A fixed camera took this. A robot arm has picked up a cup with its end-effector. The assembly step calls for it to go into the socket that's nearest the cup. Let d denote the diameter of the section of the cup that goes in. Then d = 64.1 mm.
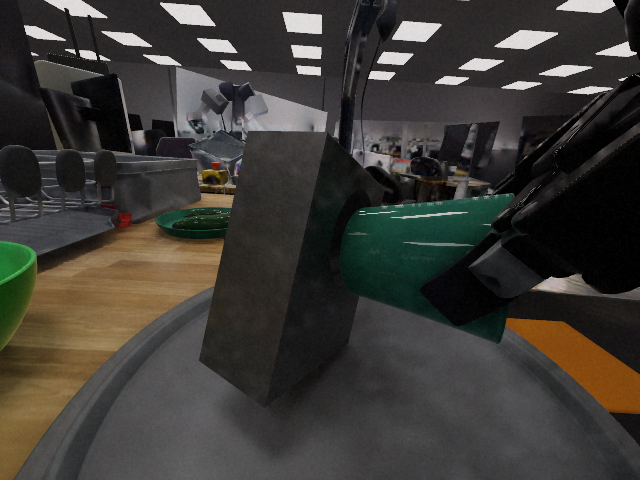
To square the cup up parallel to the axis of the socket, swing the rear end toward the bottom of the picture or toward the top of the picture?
down
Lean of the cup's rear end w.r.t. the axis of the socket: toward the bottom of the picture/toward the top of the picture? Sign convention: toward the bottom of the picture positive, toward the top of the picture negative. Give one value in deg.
-6
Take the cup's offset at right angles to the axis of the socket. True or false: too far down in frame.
True
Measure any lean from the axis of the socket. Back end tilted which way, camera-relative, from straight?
Toward the camera.
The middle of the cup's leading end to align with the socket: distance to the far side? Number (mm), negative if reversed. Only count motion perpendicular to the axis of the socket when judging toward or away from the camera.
-3.5
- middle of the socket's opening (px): (353, 238)
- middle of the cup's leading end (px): (357, 249)
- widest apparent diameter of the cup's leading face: 80 px
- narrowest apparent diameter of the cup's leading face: 34 px
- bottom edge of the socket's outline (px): (341, 285)
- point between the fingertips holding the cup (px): (437, 281)
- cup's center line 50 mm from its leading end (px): (436, 260)
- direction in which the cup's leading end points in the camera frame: [-0.84, -0.10, 0.54]
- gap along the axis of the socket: 3.5 mm
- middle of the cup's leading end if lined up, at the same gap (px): (358, 239)
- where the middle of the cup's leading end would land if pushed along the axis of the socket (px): (352, 248)
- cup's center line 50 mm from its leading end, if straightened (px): (435, 269)
